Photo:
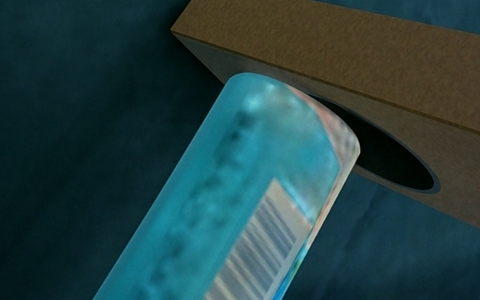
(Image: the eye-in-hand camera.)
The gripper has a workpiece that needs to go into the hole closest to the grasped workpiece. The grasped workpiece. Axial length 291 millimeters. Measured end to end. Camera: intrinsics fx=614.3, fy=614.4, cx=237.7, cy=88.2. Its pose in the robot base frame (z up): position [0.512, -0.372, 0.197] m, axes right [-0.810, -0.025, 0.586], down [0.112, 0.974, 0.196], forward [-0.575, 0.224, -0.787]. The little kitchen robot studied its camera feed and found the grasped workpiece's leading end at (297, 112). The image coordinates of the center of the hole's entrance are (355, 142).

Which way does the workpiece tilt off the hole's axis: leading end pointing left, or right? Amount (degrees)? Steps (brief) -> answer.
Leading end at (297, 112)
50 mm back along its center line: (211, 259)
If it were straight, that would be at (204, 254)
The difference has a component of 8.6 px right
At about 3.53 px/mm, that's 8.6 / 3.53 = 2.4 mm
Its rear end leans asin(2.4 / 50) = 3° that way, so its leading end points left
So: 3 degrees left
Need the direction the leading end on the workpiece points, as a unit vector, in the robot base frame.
[-0.65, -0.76, -0.06]
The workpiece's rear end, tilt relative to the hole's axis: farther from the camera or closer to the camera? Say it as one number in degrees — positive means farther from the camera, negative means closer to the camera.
-2
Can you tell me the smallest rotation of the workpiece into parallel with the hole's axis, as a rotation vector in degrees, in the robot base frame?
[-3, 2, 0]
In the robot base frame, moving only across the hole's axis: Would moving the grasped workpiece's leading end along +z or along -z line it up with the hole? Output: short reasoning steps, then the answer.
Move right ≈ 19.6 mm, along [-0.53, 0.46, 0.71]
Move farther from the camera ≈ 1.1 mm, along [-0.54, 0.47, -0.70]
z: 19.6 × 0.71 + 1.1 × -0.7 = 13.1 mm
So: +z
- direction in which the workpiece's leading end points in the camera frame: [0.51, -0.82, 0.25]
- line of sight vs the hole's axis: 76 degrees
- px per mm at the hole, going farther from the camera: 0.8
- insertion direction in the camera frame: [0.55, -0.81, 0.21]
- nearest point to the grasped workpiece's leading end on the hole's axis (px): (352, 147)
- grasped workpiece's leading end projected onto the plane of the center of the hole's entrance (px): (300, 106)
